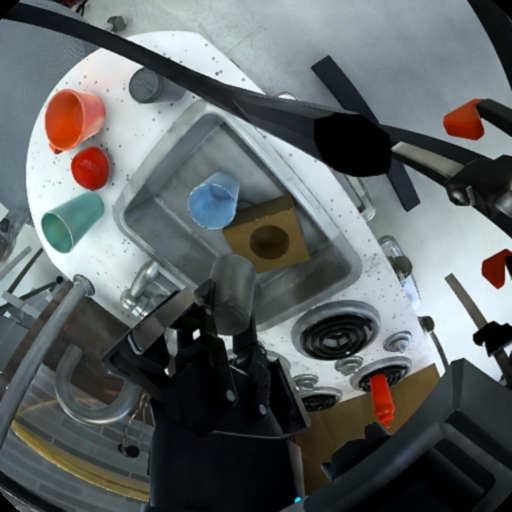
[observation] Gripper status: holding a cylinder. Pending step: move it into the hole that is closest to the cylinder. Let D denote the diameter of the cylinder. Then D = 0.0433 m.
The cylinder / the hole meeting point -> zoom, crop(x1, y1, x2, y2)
crop(170, 170, 350, 350)
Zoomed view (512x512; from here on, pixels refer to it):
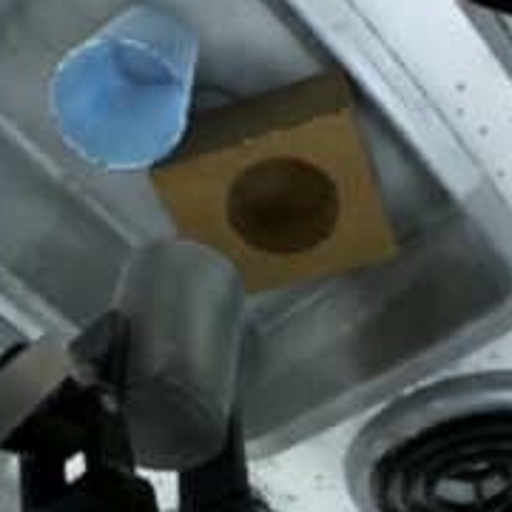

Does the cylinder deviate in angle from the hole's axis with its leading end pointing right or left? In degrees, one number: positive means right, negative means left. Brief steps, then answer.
Leading end at (182, 289)
50 mm back along its center line: (157, 399)
If it were straight, that would be at (157, 398)
The difference has a component of 0.4 px left
At about 3.49 px/mm, that's 0.4 / 3.49 = 0.1 mm
Its tail end leans asin(0.1 / 50) = 0° that way
So: 0

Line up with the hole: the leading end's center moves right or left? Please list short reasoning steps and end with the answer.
Leading end at (182, 289), hole at (282, 208)
Gap along the axis ≈ 52.5 mm
Pushed straight in, it lands at (201, 208)
Its miss has a component of 81.0 px left
Scale that way ≈ 2.5 px/mm
Offset = 81.0 / 2.5 = 32.4 mm
So: right

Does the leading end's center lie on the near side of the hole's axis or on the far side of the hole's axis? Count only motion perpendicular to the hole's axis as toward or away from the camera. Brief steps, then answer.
Leading end at (182, 289), hole at (282, 208)
Gap along the axis ≈ 52.5 mm
Pushed straight in, it lands at (201, 208)
Its miss has a component of 11.3 px to the far side
Scale that way ≈ 2.12 px/mm
Offset = 11.3 / 2.12 = 5.3 mm
So: far side
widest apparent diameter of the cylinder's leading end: 127 px
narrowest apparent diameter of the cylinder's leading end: 97 px
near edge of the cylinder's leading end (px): (186, 237)
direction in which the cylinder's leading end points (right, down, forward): [0.08, -0.58, 0.81]
